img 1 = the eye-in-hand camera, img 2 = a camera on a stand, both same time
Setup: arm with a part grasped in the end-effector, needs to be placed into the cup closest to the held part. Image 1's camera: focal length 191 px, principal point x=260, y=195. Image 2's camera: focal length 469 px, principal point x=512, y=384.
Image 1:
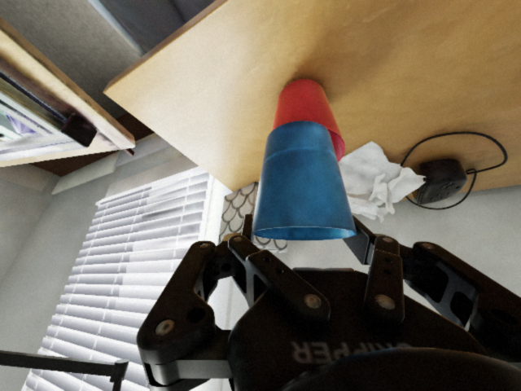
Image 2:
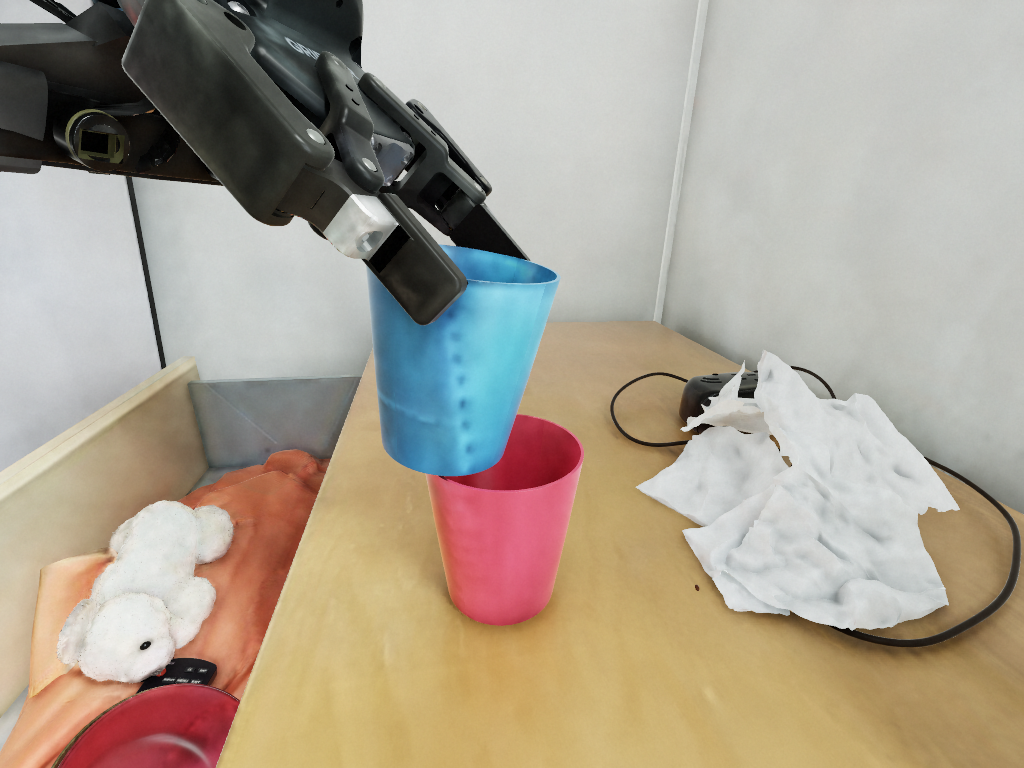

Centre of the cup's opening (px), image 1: x=305, y=155
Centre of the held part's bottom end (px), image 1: x=297, y=141
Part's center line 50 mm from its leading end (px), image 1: x=299, y=193
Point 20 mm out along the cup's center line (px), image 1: x=306, y=172
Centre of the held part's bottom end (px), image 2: x=444, y=441
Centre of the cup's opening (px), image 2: x=503, y=446
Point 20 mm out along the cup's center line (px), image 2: x=503, y=408
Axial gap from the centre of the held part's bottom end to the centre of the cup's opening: 4 mm
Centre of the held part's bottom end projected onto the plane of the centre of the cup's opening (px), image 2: x=444, y=449
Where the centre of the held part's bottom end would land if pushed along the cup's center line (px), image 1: x=297, y=138
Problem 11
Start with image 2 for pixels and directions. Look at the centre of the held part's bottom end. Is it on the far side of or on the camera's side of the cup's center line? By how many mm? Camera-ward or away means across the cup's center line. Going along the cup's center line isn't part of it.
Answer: Camera's side, 2 mm
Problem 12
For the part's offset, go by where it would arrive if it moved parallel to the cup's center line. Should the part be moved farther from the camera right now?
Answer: Yes
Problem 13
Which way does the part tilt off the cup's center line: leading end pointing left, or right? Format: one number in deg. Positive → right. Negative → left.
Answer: -7.5
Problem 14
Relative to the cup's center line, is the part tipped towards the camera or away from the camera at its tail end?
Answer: Towards
